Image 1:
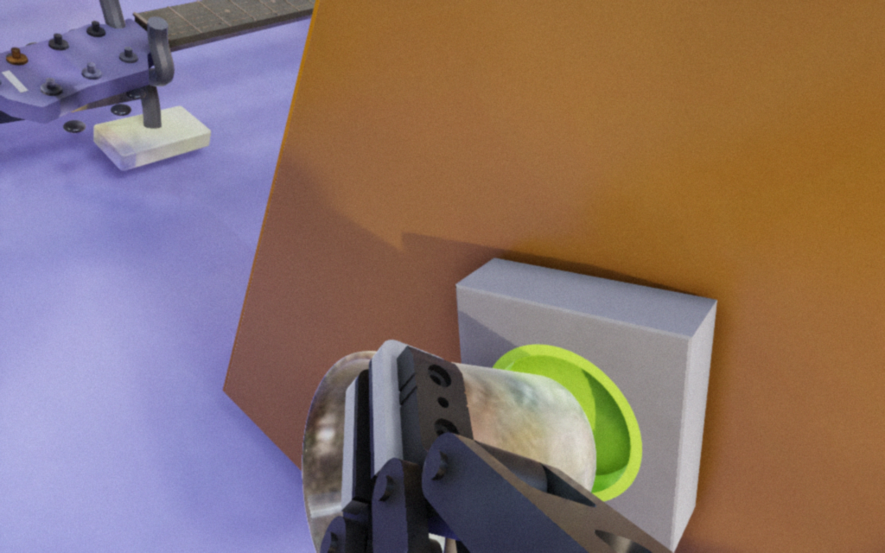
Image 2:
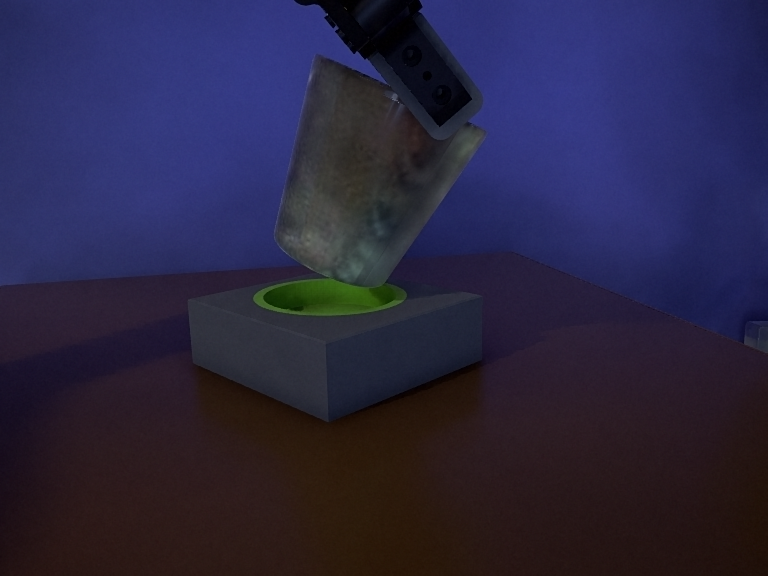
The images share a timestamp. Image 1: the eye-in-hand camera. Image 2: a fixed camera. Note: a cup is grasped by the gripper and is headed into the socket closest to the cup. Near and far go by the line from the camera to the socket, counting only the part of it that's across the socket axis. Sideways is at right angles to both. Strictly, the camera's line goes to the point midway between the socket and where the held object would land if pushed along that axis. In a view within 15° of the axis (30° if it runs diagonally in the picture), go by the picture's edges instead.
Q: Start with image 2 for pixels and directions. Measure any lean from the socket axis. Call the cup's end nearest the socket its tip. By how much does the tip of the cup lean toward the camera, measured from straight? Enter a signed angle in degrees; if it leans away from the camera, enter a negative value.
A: -6°

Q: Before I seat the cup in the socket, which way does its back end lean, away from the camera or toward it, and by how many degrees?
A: Toward the camera, by 6 degrees.

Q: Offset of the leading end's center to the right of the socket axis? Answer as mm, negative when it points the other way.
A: 0

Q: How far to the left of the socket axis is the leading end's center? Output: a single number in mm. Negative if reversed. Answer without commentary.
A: 0

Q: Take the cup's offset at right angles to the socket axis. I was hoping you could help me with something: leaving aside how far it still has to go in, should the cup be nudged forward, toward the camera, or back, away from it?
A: back

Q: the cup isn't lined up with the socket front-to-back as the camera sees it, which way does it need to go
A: back, away from the camera

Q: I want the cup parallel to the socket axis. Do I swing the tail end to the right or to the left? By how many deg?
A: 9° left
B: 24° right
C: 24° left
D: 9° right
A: C

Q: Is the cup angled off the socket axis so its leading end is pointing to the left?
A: yes
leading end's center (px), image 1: (541, 448)
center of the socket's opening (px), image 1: (557, 426)
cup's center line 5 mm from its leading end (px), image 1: (531, 450)
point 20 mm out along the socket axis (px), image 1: (532, 456)
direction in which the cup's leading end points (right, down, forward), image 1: [0.75, 0.01, 0.66]
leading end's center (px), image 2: (328, 260)
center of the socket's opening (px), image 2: (330, 294)
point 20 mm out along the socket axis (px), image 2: (328, 249)
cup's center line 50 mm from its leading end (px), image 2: (374, 151)
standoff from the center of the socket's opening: 15 mm
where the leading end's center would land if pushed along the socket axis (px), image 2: (329, 295)
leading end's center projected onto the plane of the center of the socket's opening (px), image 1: (560, 425)
